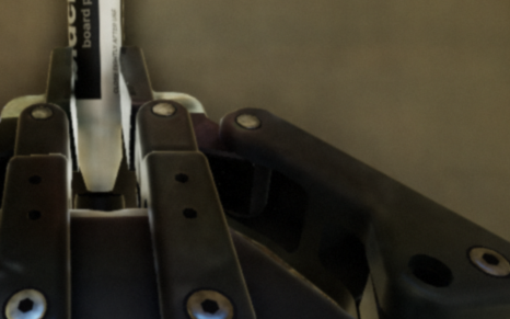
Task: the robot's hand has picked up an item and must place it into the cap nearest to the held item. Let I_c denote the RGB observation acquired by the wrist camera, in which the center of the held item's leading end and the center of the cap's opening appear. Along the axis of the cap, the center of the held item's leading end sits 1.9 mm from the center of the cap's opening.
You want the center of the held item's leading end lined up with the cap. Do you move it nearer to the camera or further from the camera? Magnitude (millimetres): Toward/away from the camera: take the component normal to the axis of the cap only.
Can't tell exactly from this view: probably between 13 mm nearer and 3 mm further. I'd look again from closer, or from another side.

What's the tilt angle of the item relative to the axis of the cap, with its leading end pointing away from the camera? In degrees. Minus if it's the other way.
7.7

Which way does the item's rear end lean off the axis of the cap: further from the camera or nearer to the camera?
Nearer

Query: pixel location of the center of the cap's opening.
x=99, y=196

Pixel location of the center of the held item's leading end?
x=99, y=189

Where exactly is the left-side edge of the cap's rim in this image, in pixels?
x=75, y=196

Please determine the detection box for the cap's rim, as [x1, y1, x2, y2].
[76, 194, 122, 198]

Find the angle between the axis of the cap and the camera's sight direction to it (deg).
85.2°

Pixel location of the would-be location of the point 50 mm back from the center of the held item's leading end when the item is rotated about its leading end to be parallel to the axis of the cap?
x=97, y=33

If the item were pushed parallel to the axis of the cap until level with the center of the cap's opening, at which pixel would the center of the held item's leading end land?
x=100, y=195
